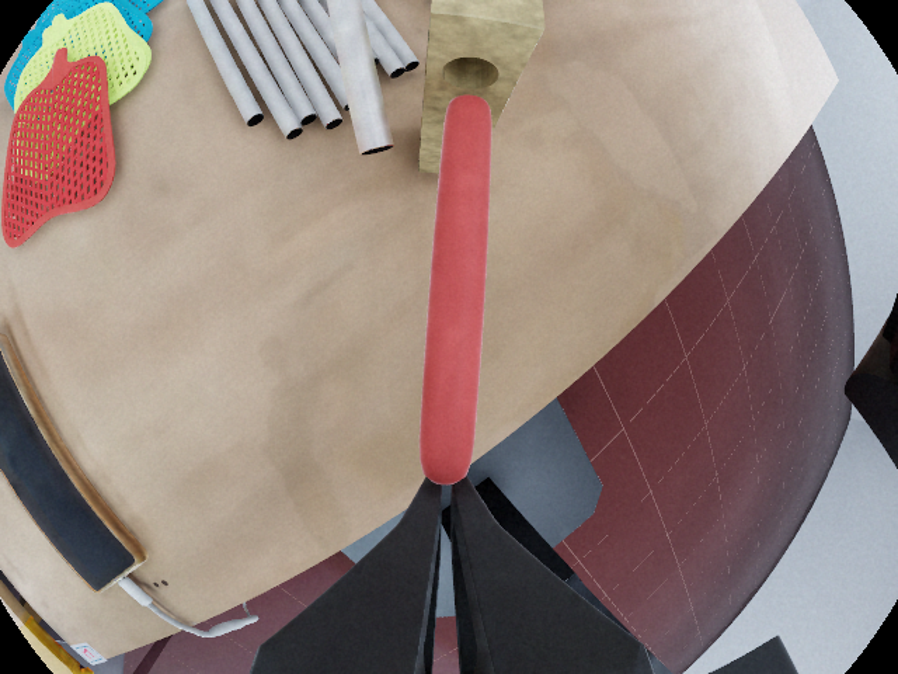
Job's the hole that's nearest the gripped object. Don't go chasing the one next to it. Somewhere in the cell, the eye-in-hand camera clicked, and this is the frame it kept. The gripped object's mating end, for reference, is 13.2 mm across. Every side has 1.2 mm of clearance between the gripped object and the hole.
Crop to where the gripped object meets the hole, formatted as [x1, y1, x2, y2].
[340, 10, 600, 270]
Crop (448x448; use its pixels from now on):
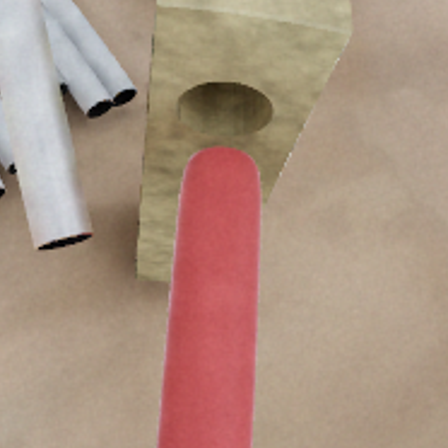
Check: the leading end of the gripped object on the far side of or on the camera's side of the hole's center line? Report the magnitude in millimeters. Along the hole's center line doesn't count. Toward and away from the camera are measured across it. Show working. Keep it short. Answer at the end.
Leading end at [222, 165], hole at [224, 110]
Gap along the axis ≈ 7.7 mm
Pushed straight in, it lands at [224, 129]
Its miss has a component of 18.5 px away from the camera
Scale that way ≈ 3.36 px/mm
Offset = 18.5 / 3.36 = 5.5 mm
=> Far side, 5.5 mm
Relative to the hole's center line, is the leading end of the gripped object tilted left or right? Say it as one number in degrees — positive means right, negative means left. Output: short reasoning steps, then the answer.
Leading end at [222, 165]
30 mm back along its center line: [212, 326]
If it were straight, that would be at [215, 330]
The difference has a component of 2.8 px left
At about 6.68 px/mm, that's 2.8 / 6.68 = 0.4 mm
Its back end leans asin(0.4 / 30) = 1° that way, so its leading end points right
=> +1
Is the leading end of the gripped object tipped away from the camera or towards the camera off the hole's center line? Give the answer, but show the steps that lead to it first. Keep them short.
If it were straight, the gripped object would be seen about 57° from end-on
It's seen about 54° from end-on
Its back end leans 57 - 54 = 3° towards the camera, so its leading end points away from the camera
=> Away
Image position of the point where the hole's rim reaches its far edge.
[223, 136]
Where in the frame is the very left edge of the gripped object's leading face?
[185, 163]
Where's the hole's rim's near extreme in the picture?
[225, 81]
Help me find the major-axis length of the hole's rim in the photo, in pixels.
98 px
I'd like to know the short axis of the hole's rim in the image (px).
55 px
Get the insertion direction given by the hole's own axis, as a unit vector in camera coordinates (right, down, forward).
[0.05, -1.00, -0.08]
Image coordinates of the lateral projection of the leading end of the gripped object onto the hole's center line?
[222, 147]
